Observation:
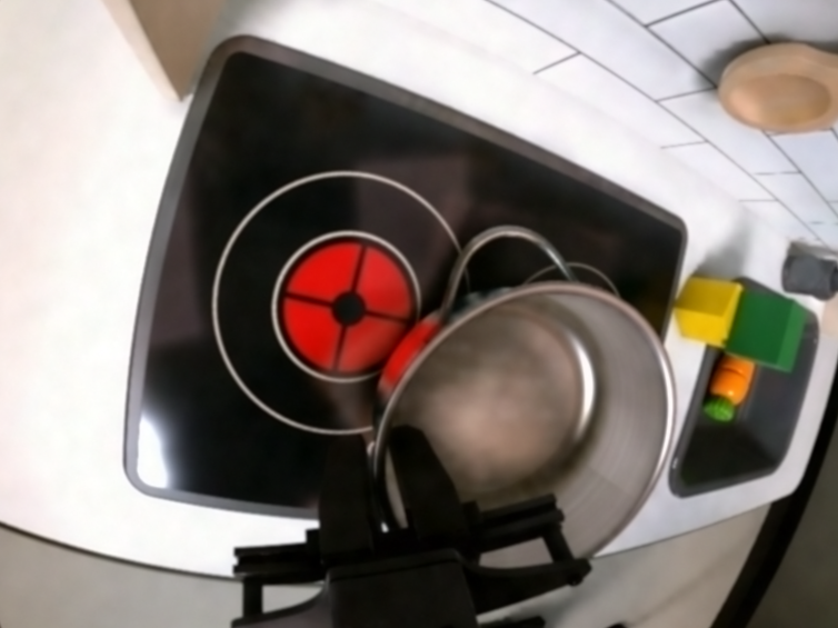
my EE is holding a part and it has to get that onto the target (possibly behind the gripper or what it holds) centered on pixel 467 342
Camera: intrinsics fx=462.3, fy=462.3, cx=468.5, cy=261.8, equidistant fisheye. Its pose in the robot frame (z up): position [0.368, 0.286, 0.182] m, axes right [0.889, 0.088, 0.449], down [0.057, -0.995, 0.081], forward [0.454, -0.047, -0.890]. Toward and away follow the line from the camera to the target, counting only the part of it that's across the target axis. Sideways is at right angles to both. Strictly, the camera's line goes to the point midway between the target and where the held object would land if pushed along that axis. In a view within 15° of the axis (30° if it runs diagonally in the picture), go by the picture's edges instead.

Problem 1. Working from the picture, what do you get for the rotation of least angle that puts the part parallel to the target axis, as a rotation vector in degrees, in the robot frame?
[2, 8, 0]
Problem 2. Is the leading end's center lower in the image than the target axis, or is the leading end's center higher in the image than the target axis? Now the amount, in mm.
lower, 19.0 mm
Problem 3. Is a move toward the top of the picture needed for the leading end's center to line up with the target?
yes
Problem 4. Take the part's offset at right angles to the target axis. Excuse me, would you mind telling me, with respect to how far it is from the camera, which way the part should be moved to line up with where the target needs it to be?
Nearer the camera
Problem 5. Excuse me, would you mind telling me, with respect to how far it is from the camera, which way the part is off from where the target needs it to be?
Too far from the camera
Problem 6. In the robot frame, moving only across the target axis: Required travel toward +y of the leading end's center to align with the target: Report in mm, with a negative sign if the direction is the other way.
28.2
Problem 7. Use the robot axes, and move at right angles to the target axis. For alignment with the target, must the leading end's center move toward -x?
yes
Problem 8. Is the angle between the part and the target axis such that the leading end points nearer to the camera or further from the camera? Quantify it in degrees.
further, 8 degrees
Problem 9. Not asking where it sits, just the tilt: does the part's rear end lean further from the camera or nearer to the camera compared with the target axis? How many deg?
nearer, 8 degrees
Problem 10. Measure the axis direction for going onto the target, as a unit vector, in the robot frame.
[0.00, 0.00, -1.00]
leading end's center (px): [493, 408]
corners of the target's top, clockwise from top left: [231, 45], [684, 231], [608, 502], [137, 482]
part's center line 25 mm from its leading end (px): [516, 428]
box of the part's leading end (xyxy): [384, 301, 585, 502]
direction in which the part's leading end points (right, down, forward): [-0.33, -0.03, 0.95]
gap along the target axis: 11.4 mm
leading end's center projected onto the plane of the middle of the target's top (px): [481, 400]
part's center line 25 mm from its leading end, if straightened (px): [523, 429]
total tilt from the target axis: 8 degrees
